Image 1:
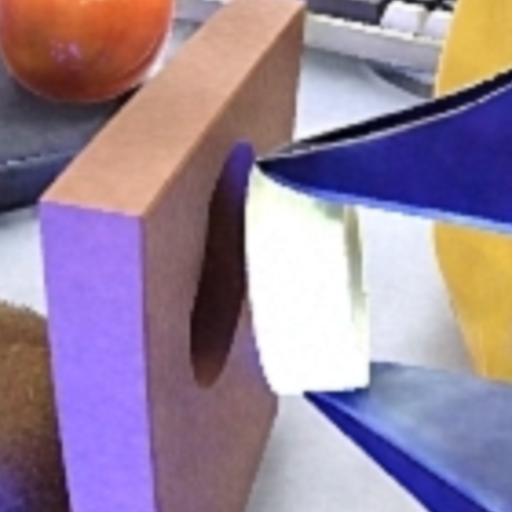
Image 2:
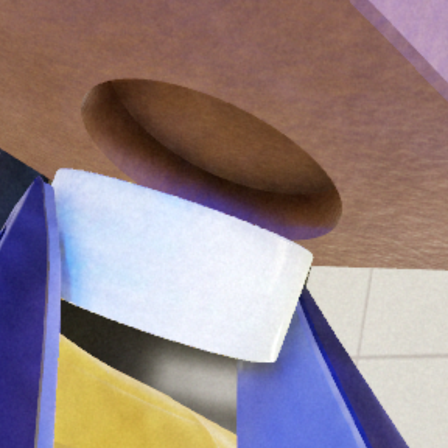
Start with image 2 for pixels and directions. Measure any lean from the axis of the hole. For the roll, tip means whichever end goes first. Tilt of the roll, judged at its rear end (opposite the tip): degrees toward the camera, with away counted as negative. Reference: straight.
-12°

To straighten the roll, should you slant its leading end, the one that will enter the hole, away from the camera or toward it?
away

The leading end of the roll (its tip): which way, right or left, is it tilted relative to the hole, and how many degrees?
Left, 7°
